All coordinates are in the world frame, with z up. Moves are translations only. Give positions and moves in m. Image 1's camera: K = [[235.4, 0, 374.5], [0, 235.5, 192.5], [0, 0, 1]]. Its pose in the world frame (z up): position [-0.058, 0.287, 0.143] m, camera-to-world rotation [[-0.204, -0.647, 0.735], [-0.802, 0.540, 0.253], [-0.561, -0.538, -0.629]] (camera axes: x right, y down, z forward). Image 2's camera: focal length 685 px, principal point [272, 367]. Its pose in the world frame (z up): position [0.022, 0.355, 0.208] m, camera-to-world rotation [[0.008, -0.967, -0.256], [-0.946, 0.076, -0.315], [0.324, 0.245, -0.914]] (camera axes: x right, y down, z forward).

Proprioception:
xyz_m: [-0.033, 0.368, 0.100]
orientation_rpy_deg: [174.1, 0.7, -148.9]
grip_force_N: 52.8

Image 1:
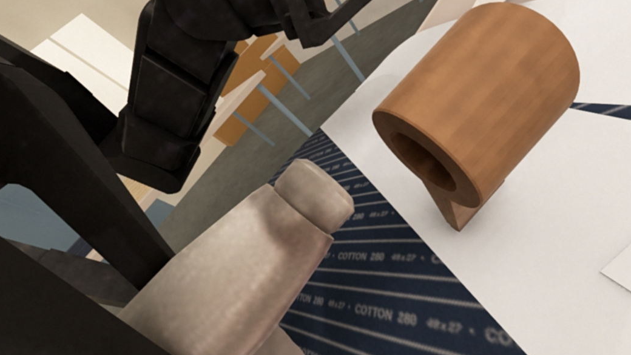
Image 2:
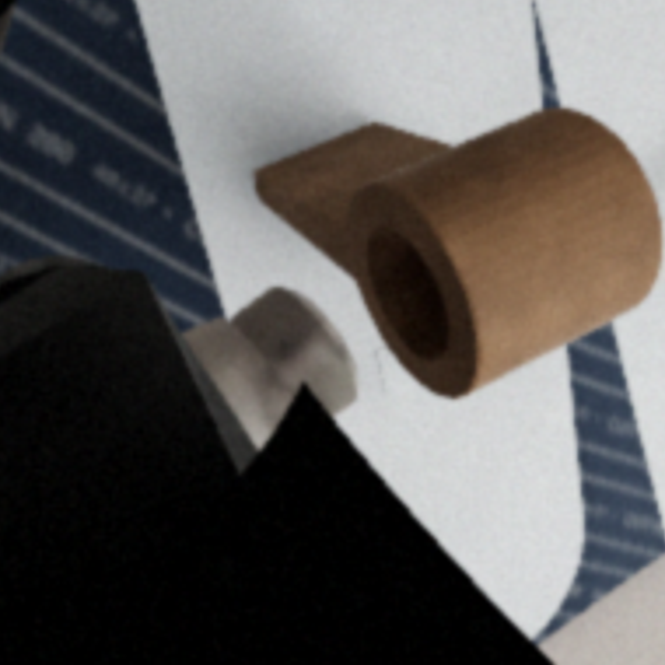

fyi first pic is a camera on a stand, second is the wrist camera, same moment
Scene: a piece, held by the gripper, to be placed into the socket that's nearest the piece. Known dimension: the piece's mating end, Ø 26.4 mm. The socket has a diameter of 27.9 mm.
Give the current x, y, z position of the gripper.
[-0.033, 0.368, 0.100]
